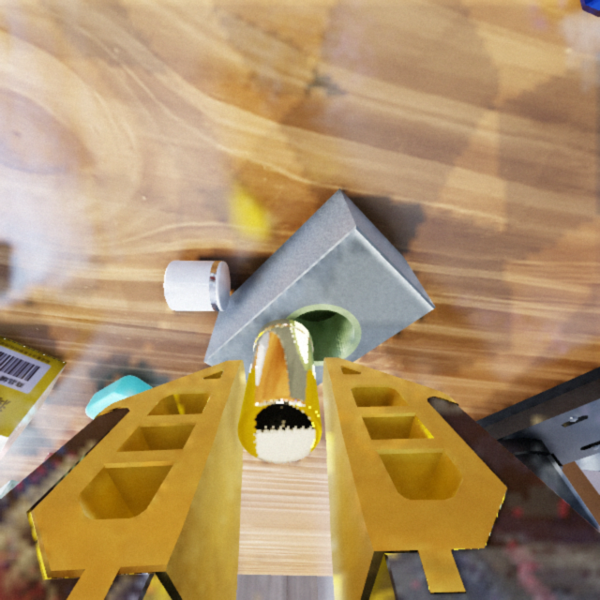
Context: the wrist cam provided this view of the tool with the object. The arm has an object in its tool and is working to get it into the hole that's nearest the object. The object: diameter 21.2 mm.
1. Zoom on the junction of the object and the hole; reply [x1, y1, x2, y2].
[120, 280, 380, 540]
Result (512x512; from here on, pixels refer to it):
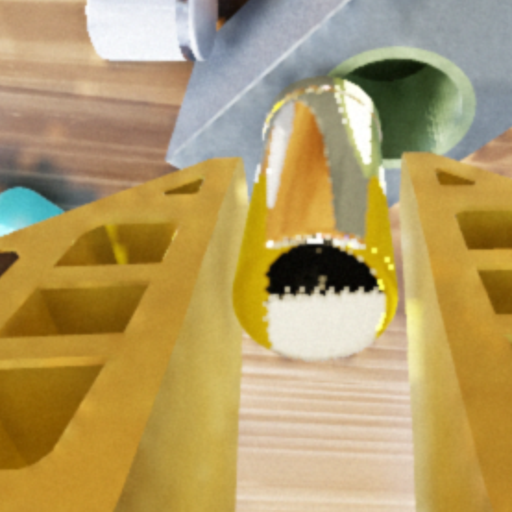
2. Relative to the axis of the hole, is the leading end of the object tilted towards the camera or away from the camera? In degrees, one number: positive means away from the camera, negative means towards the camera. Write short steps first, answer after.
If it were straight, the object would be seen about 44° from end-on
It's seen about 31° from end-on
Its tail end leans 44 - 31 = 13° towards the camera, so its leading end points away from the camera
Answer: 13
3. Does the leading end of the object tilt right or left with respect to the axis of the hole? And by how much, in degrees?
Left, 1 degree
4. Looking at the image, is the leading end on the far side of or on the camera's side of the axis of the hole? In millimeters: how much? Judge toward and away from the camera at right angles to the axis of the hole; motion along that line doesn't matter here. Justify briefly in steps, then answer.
Leading end at (322, 127), hole at (393, 112)
Gap along the axis ≈ 4.3 mm
Pushed straight in, it lands at (323, 111)
Its miss has a component of 3.9 px towards the camera
Scale that way ≈ 3.88 px/mm
Offset = 3.9 / 3.88 = 1.0 mm
Answer: Camera's side, 1.0 mm
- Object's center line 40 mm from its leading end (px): (317, 297)
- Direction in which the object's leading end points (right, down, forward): [-0.03, -0.39, 0.92]
